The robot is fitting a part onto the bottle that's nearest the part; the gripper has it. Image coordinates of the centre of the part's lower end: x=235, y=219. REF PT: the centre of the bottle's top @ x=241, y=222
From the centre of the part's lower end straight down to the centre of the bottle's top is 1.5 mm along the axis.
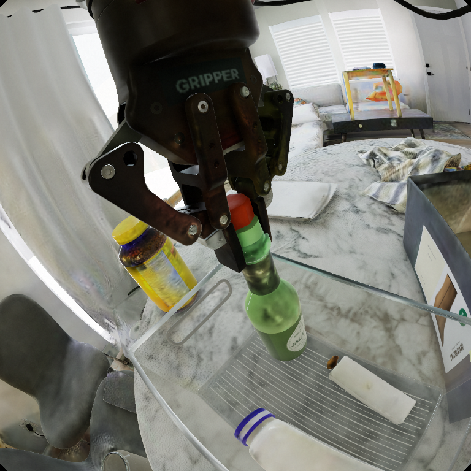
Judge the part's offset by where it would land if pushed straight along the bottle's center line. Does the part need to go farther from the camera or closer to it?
Closer to the camera, by 3.4 mm.
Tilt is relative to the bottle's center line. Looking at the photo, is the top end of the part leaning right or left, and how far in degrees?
Right, 4.0°
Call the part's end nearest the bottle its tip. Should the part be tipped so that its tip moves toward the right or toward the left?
Its tip should move toward the right.
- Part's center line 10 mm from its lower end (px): x=231, y=206
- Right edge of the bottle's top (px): x=257, y=216
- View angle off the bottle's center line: 58.5°
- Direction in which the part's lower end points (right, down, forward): [0.26, 0.78, 0.57]
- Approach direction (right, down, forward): [0.33, 0.76, 0.56]
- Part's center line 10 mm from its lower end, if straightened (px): x=230, y=206
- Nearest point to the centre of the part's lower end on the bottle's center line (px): x=240, y=220
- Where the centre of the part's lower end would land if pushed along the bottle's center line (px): x=236, y=221
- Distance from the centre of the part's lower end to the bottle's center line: 4.4 mm
